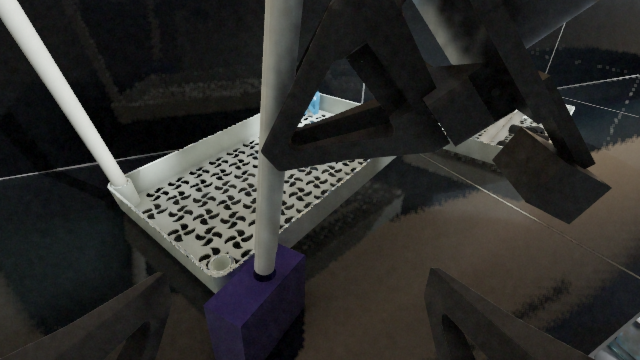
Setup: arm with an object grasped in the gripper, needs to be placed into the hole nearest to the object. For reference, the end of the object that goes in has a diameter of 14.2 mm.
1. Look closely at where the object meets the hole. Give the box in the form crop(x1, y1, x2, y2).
crop(220, 200, 340, 320)
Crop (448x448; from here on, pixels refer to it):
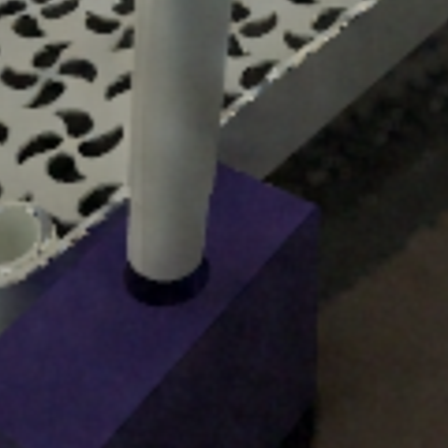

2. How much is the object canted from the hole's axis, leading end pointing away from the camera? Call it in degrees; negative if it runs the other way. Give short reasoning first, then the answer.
If it were straight, the object would be seen about 45° from end-on
It's seen about 43° from end-on
Its top leans 45 - 43 = 2° nearer to the camera, so its leading end points further from the camera
Final answer: +2

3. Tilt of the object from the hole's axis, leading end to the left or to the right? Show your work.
Leading end at (165,256)
30 mm back along its center line: (175,122)
If it were straight, that would be at (155,120)
The difference has a component of 19.8 px to the right
At about 6.36 px/mm, that's 19.8 / 6.36 = 3.1 mm
Its top leans asin(3.1 / 30) = 6° that way, so its leading end points to the left
Final answer: left

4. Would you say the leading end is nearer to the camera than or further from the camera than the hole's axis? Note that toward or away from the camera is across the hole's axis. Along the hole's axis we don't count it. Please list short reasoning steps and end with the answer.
Leading end at (165,256), hole at (167,273)
Gap along the axis ≈ 8.1 mm
Pushed straight in, it lands at (167,289)
Its miss has a component of 16.0 px nearer to the camera
Scale that way ≈ 4.25 px/mm
Offset = 16.0 / 4.25 = 3.8 mm
Final answer: nearer

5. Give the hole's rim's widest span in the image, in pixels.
88

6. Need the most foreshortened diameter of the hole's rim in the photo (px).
64

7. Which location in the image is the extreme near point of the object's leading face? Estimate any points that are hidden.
(167,284)

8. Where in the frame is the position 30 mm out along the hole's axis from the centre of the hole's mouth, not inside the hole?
(157,143)

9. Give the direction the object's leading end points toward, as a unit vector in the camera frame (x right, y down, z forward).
[-0.14, 0.85, 0.50]
